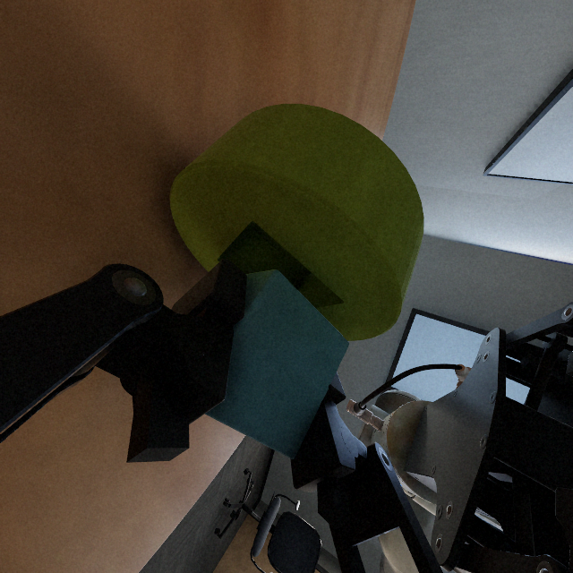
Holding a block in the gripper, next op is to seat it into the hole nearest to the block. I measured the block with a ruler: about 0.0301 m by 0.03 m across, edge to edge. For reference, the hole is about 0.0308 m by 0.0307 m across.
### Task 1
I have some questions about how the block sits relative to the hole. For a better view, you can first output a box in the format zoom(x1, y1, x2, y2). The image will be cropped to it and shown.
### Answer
zoom(190, 190, 490, 490)
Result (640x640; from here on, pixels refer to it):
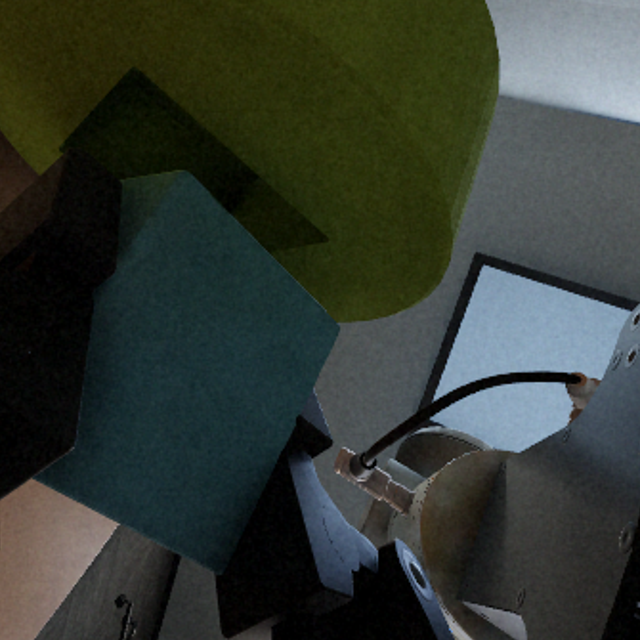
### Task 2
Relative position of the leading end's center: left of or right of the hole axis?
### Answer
right
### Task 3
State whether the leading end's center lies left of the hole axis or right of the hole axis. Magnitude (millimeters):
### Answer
6.8 mm right
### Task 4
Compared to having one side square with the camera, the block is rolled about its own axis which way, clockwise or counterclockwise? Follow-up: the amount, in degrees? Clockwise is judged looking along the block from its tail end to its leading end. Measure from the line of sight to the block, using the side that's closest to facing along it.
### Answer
30 degrees clockwise
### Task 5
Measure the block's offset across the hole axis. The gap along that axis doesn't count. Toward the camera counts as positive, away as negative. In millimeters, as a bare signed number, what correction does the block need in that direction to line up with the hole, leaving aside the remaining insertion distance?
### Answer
2.2
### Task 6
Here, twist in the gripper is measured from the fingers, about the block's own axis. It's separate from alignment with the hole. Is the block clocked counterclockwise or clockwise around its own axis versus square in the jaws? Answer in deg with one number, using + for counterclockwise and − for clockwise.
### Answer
0
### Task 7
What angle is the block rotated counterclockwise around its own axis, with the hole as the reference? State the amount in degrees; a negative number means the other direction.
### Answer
-9
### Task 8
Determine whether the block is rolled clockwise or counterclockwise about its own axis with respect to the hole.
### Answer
clockwise
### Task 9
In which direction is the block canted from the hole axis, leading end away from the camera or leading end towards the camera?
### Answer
towards
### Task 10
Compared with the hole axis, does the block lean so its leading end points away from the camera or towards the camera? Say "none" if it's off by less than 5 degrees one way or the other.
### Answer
none
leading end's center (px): (199, 249)
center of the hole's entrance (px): (178, 189)
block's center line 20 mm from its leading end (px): (114, 381)
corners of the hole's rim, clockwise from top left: (133, 64), (331, 240), (204, 263), (57, 148)
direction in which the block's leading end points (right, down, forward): [0.51, -0.77, 0.38]
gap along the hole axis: 5.1 mm
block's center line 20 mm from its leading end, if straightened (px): (121, 385)
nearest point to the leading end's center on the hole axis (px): (159, 218)
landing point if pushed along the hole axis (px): (216, 220)
